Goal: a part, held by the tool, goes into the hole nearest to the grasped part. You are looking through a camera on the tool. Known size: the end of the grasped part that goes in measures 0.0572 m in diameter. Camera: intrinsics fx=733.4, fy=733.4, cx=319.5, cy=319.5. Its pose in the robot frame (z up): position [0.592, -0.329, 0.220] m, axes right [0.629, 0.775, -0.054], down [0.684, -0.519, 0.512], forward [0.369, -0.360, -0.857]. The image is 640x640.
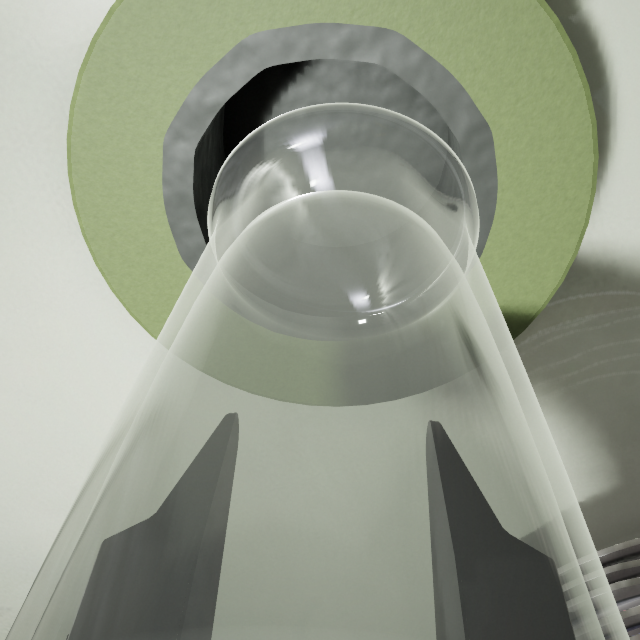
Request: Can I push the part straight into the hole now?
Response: No. Tilt the part's rear end 11.8 degrees toward the viewer, pivoting on its leading end. Shift the part 3.7 mm to the left and 2.7 mm toward the viewer. Then push it straight in.
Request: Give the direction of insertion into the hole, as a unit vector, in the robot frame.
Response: [0.00, 0.00, -1.00]
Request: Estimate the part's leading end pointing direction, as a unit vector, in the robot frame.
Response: [-0.16, 0.13, -0.98]
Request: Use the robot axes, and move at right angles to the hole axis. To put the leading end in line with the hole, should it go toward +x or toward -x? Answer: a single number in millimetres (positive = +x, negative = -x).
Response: -4.5
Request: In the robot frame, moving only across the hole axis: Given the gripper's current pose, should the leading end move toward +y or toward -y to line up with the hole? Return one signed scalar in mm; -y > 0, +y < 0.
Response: 0.8
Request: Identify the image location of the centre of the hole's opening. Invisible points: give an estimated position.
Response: (327, 198)
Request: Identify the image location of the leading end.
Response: (342, 221)
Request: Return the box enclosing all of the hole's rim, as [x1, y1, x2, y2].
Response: [193, 59, 465, 316]
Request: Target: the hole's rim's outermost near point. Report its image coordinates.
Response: (340, 55)
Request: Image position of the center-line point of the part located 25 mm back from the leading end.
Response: (339, 297)
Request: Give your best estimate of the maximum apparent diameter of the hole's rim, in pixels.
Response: 275 px
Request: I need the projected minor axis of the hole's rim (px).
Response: 256 px
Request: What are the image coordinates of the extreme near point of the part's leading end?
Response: (356, 100)
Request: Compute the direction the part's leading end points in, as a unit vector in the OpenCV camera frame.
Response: [0.05, -0.68, 0.73]
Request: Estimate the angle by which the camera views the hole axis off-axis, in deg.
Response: 21.6 degrees
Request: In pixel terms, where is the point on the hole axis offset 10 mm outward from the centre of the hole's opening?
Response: (325, 216)
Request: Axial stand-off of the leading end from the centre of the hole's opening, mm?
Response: 5.2 mm
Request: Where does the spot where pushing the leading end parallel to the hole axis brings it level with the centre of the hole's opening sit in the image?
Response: (343, 211)
